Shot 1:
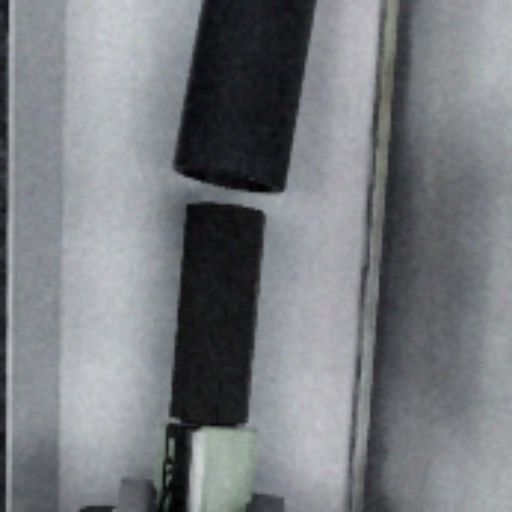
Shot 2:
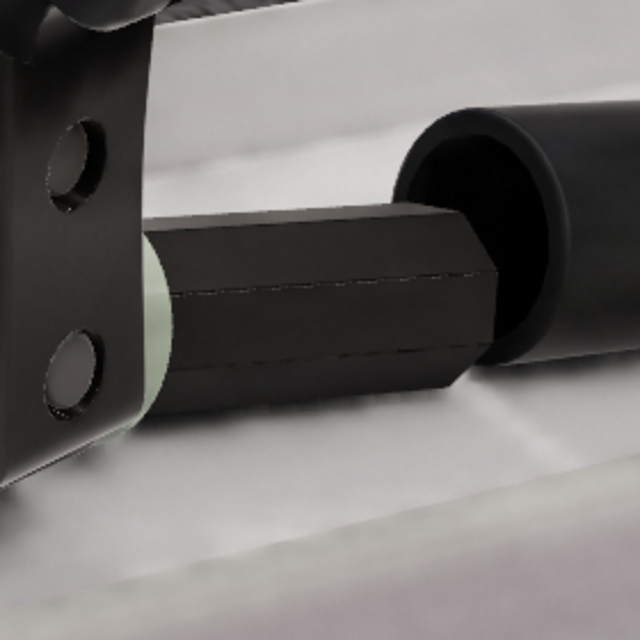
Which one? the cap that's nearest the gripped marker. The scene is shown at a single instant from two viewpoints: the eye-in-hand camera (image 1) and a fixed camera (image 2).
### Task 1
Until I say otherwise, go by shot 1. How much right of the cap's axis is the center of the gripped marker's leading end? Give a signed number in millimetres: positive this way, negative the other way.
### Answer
1
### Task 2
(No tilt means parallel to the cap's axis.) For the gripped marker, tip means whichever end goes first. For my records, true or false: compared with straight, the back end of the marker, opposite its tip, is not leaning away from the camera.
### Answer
True
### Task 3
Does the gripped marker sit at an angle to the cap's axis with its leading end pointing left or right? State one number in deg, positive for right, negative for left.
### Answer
-5
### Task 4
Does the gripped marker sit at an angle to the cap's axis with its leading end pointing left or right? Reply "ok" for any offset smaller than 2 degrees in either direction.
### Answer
Left
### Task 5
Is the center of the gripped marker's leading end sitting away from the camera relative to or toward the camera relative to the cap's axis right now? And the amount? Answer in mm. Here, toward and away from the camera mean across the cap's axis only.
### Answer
4 mm away
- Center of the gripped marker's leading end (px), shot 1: [226, 210]
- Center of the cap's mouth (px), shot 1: [228, 181]
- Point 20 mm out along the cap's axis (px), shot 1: [207, 301]
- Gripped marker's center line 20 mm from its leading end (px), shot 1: [216, 327]
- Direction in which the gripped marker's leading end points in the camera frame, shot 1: [0.09, -0.99, -0.08]
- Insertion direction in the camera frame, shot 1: [0.18, -0.98, -0.12]
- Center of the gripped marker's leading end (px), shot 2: [427, 294]
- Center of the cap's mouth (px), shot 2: [474, 237]
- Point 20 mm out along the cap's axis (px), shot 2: [272, 255]
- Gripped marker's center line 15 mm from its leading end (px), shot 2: [290, 304]
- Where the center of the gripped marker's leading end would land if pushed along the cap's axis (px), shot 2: [469, 291]
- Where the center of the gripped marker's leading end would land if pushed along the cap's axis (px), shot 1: [231, 185]
